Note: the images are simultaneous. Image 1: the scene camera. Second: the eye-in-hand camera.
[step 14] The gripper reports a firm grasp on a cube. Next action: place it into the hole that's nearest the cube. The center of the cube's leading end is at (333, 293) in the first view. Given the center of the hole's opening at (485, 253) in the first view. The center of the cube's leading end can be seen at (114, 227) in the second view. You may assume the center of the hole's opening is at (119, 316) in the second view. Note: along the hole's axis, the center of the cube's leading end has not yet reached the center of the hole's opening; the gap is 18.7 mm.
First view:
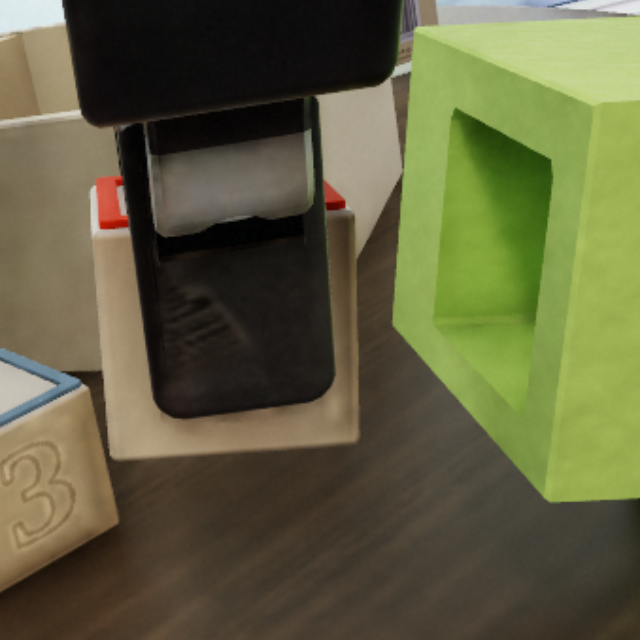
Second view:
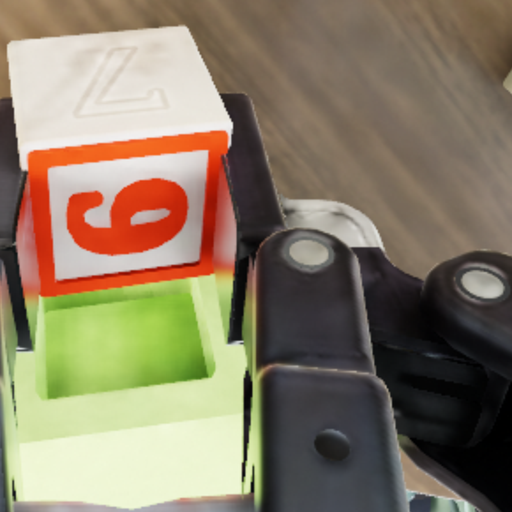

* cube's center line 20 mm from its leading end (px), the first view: (177, 306)
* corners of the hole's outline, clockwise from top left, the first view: (451, 105), (555, 161), (524, 419), (432, 324)
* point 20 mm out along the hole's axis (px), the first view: (328, 261)
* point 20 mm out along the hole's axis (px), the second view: (109, 243)
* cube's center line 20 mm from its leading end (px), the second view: (112, 134)
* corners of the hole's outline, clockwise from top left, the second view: (32, 263), (189, 243), (218, 376), (36, 401)
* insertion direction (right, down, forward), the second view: [0.06, 0.73, 0.68]
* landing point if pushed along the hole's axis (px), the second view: (122, 295)
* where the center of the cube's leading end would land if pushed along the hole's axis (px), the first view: (478, 286)
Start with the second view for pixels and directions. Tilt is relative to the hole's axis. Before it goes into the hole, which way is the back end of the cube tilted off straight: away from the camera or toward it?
The back end is tilted 4° away from the camera.
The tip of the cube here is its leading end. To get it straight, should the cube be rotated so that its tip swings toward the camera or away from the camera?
Away from the camera
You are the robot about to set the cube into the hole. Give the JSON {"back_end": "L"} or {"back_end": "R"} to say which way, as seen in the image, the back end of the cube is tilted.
{"back_end": "R"}
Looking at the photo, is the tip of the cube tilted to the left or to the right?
To the left.
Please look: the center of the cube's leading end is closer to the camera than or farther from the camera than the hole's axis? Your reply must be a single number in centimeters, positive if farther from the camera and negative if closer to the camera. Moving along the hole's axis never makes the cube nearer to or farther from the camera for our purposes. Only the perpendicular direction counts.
+0.48
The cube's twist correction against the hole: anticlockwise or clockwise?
The twist correction is clockwise.
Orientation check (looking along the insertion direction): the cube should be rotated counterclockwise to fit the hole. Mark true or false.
False
